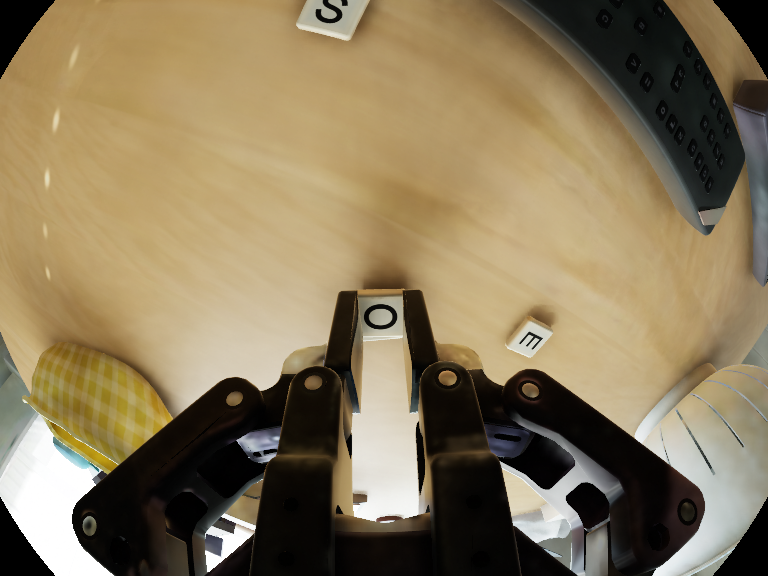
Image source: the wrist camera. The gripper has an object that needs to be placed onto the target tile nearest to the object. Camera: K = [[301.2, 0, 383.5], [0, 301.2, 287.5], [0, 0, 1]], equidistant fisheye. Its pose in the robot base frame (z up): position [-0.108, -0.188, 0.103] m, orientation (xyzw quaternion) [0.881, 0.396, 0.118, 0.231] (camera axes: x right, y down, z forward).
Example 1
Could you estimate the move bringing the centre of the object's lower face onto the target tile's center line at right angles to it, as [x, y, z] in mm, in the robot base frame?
[6.4, -5.5, 0.0]

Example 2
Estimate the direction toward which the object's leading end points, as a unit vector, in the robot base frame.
[0.02, -0.01, -1.00]

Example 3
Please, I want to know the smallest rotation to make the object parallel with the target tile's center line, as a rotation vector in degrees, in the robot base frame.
[0, 1, 0]

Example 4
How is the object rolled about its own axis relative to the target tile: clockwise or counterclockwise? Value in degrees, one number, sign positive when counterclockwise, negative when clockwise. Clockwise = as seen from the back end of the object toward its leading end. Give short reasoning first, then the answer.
Across its leading end, its midline runs from (354, 311) to (406, 310)
Matched to the target tile, that would run from (355, 313) to (406, 308)
So it's rolled about 5° clockwise
Final answer: -5

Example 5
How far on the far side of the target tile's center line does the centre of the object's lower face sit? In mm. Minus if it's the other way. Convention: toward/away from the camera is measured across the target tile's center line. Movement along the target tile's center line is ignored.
-8.5

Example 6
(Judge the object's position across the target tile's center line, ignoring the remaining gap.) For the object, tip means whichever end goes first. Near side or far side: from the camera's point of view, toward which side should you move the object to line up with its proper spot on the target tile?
Far side

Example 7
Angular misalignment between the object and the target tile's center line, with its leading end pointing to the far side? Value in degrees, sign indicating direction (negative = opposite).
+1

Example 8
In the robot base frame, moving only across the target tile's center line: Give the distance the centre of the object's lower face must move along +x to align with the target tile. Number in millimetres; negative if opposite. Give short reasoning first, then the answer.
Move right ≈ -0.1 mm, along [0.65, 0.76, 0.00]
Move to the far side ≈ 8.5 mm, along [0.76, -0.65, 0.00]
x: -0.1 × 0.65 + 8.5 × 0.76 = 6.4 mm
Final answer: +6.4
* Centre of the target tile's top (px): (380, 322)
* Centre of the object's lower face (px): (380, 310)
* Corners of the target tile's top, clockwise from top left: (353, 304), (403, 299), (406, 338), (360, 342)
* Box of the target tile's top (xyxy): [353, 299, 406, 342]
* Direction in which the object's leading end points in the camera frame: [-0.02, -0.49, 0.87]
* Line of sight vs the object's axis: 33°
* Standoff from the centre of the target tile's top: 4.3 mm
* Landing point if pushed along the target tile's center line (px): (380, 304)
